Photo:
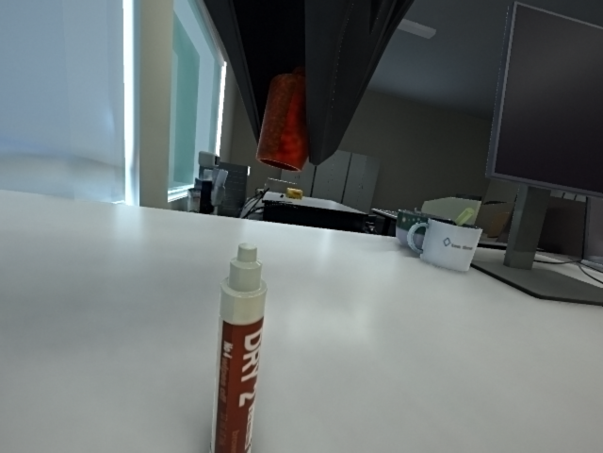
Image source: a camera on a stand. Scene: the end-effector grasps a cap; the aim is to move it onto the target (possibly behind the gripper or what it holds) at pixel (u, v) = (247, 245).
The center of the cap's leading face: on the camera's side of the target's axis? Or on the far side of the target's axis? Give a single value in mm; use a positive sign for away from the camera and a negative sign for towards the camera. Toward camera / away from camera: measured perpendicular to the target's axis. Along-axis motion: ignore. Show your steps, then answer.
Leading end at x=279, y=165, target at x=247, y=245
Gap along the axis ≈ 29.2 mm
Pushed straight on, it lands at x=267, y=254
Its miss has a component of 7.1 px towards the camera
Scale that way ≈ 0.99 px/mm
Offset = 7.1 / 0.99 = 7.2 mm
Final answer: -7.2

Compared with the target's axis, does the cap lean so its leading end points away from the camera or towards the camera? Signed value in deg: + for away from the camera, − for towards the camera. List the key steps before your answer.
Leading end at x=279, y=165
20 mm back along its center line: x=295, y=98
If it were straight, that would be at x=288, y=94
The difference has a component of 2.1 px away from the camera
At about 1.21 px/mm, that's 2.1 / 1.21 = 1.7 mm
Its top leans asin(1.7 / 20) = 5° that way, so its leading end points towards the camera
Final answer: -5

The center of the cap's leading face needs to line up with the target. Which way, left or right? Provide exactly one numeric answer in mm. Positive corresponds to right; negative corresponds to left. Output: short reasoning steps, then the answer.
Leading end at x=279, y=165, target at x=247, y=245
Gap along the axis ≈ 29.2 mm
Pushed straight on, it lands at x=267, y=254
Its miss has a component of 20.4 px right
Scale that way ≈ 2.92 px/mm
Offset = 20.4 / 2.92 = 7.0 mm
Final answer: -7.0
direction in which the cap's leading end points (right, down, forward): [-0.25, 0.96, 0.11]
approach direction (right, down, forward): [-0.16, 0.96, 0.21]
